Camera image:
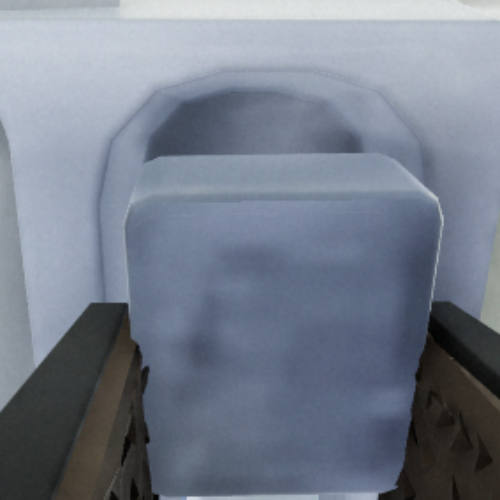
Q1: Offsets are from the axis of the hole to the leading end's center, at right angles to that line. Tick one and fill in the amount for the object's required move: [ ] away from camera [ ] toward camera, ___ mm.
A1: Toward camera, 1.6 mm

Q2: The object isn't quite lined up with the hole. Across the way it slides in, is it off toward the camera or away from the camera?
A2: away

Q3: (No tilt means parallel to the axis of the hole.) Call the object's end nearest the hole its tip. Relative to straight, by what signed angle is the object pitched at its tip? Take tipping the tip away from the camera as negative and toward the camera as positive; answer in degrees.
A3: +3°
